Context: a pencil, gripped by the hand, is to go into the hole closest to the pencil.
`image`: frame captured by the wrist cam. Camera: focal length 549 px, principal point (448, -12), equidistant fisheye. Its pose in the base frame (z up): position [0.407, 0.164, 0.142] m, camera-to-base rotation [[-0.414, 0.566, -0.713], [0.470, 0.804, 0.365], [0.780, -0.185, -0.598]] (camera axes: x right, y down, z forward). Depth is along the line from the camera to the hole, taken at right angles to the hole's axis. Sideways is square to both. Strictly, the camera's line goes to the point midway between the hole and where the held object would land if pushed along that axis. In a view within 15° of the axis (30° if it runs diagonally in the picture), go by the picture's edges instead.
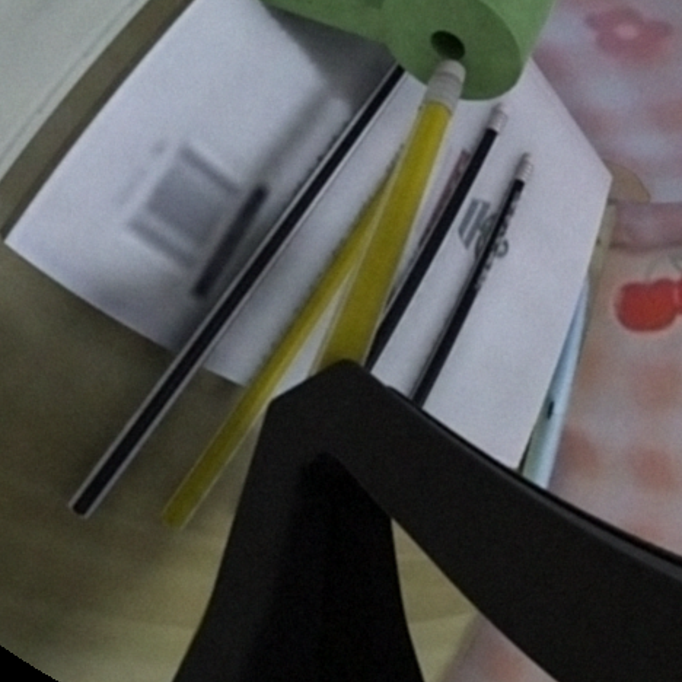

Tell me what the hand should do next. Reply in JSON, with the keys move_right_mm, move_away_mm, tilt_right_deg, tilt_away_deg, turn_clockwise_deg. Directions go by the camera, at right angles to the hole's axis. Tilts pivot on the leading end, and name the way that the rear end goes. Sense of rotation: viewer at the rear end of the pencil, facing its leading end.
{"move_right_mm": -3.7, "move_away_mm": -4.9, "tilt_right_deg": -7, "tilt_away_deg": 11, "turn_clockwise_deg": 0}
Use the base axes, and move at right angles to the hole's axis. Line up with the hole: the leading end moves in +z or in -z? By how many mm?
+z, 2 mm
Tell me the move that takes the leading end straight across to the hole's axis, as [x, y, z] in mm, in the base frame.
[0.0, -6.0, 1.7]
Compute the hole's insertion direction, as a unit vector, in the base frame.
[-1.00, 0.00, 0.00]
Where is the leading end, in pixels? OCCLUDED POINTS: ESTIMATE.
(451, 69)
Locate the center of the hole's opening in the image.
(447, 45)
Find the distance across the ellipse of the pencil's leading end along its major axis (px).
29 px
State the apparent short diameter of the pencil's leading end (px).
21 px
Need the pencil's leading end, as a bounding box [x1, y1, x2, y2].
[438, 58, 465, 80]
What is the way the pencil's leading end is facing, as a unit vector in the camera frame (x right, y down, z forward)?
[0.23, -0.50, 0.83]
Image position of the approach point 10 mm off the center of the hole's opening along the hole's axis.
(427, 75)
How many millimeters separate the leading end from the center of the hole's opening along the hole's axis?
1 mm
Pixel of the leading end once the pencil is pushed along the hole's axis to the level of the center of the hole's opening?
(453, 66)
